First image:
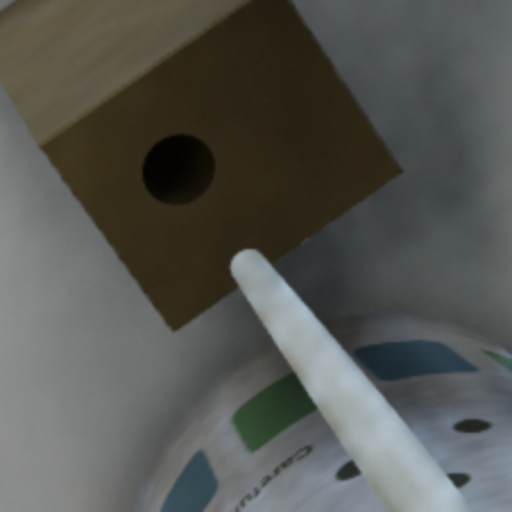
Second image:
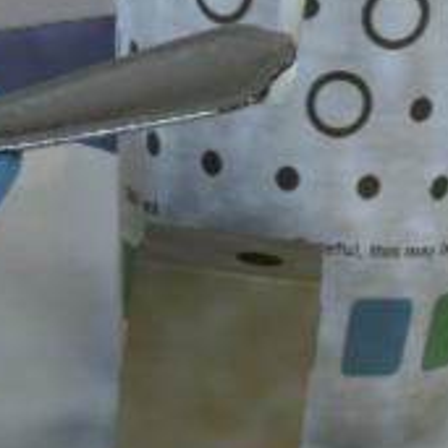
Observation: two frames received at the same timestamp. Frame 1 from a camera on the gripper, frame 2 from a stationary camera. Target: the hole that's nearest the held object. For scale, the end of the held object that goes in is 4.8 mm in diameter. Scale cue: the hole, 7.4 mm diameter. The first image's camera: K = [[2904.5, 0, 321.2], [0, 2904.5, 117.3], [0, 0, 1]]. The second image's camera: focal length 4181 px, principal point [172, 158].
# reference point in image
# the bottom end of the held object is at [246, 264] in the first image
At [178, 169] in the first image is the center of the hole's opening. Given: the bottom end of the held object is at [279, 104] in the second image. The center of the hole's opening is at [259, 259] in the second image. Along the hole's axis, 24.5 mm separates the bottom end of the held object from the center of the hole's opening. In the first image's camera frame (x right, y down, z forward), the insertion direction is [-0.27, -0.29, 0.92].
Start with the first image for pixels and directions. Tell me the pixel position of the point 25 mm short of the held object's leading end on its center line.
[321, 364]

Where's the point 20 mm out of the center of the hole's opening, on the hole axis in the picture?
[226, 236]

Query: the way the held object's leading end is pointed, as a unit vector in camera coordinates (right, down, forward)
[-0.28, -0.29, 0.92]

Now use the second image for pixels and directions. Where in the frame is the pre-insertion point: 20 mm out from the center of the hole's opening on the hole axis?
[275, 135]

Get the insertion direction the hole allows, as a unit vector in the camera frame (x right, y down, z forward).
[-0.12, 0.97, 0.23]

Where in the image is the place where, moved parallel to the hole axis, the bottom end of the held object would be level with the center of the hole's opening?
[259, 256]

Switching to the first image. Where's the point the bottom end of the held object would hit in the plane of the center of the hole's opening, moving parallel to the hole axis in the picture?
[186, 181]

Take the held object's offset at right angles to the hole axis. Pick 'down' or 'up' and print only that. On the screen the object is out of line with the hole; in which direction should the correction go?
up

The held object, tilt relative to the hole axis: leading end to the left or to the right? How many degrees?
0 deg

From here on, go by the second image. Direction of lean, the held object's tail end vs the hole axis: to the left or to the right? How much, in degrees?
0 deg

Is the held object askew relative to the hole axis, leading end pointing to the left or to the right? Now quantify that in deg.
0 deg
